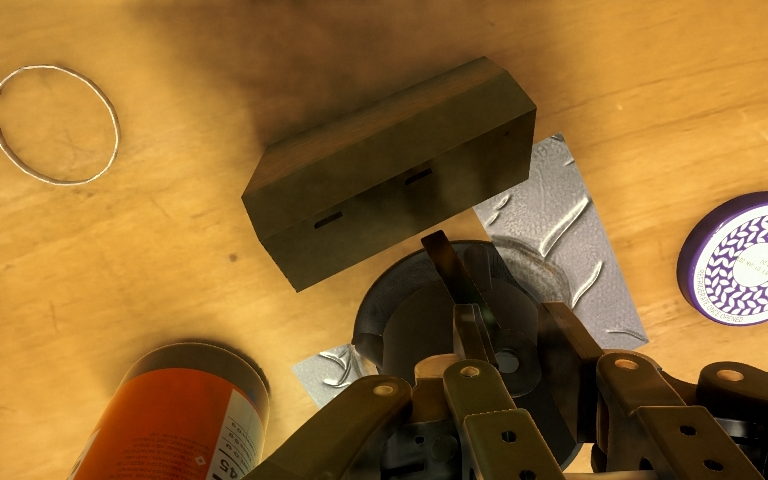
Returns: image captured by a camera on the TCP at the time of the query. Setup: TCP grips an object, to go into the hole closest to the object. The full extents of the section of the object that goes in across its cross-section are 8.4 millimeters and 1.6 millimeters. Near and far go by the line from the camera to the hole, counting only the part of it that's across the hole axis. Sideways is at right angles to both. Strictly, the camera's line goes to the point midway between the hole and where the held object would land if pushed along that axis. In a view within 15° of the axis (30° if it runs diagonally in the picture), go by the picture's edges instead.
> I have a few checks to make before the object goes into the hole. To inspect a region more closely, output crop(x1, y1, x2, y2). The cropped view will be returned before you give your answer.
crop(310, 150, 530, 370)
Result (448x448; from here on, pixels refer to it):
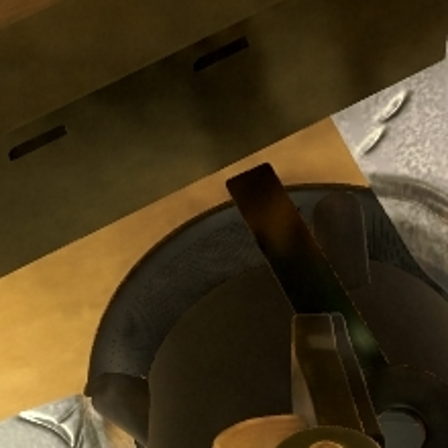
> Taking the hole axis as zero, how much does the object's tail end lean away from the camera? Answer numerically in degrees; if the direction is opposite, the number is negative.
3
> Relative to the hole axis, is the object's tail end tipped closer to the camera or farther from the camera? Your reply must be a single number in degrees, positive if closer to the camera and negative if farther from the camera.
-3
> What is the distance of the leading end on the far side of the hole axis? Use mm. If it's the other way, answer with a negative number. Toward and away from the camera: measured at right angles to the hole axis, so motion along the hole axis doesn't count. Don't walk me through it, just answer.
8.0
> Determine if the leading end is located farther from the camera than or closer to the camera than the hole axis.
Farther
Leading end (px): (246, 171)
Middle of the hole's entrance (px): (221, 53)
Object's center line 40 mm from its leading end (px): (374, 386)
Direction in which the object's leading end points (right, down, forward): [-0.43, -0.79, 0.44]
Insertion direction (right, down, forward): [-0.42, -0.77, 0.48]
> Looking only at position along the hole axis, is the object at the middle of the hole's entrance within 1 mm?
No
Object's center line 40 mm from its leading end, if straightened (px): (373, 383)
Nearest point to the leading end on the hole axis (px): (268, 129)
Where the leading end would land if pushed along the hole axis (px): (201, 96)
